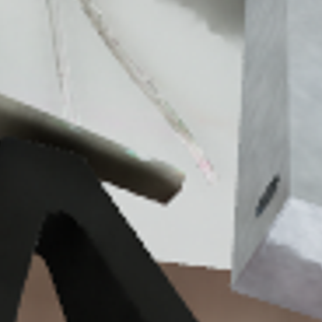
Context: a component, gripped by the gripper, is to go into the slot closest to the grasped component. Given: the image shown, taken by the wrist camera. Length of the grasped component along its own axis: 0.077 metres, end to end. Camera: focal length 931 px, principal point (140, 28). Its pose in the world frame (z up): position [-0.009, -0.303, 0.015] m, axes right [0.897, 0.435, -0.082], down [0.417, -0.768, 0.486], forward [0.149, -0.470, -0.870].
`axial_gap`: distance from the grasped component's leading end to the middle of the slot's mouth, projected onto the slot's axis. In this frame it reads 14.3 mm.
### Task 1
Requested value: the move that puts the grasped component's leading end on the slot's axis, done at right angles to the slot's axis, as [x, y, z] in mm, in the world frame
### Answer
[-0.2, 1.4, -4.0]

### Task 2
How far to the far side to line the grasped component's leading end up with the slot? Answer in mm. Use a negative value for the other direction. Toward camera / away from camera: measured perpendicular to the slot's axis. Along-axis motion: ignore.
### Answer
2.3

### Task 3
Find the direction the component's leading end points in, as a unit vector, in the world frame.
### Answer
[1.00, 0.04, -0.05]

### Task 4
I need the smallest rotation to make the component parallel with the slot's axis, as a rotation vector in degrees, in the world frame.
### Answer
[0, -3, 4]

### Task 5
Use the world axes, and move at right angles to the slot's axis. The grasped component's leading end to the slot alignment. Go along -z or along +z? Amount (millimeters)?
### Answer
-z, 4.0 mm

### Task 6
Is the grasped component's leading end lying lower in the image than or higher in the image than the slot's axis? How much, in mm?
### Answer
lower, 3.5 mm

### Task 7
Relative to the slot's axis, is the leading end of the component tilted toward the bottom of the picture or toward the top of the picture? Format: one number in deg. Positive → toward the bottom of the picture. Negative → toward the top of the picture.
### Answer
2
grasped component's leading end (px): (180, 190)
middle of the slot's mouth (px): (267, 196)
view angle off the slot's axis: 74 degrees
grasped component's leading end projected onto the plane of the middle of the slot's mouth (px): (264, 218)
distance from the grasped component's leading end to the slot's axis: 4.2 mm
